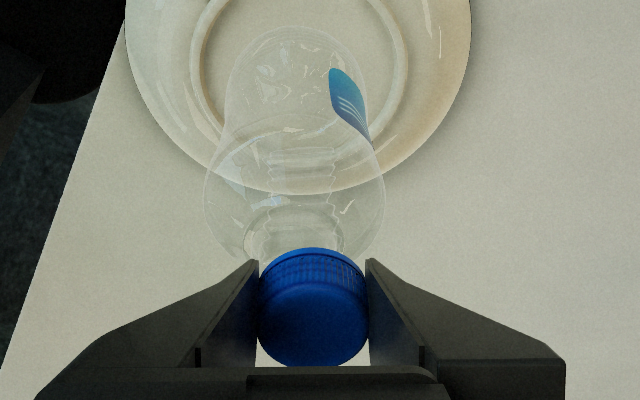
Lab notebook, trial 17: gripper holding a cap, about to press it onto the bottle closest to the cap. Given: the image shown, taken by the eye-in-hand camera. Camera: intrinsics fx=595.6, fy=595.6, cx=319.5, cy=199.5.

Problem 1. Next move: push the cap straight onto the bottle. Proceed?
No. Swing the cap's rear end 4° to the far side, pivoting on its leading end. Move the cap 6 mm left. Then guide it straight on.
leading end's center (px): (312, 292)
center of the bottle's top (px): (293, 282)
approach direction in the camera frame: [-0.02, -0.57, 0.82]
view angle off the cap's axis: 39°
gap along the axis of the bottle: 4 mm
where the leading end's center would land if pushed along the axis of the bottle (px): (311, 282)
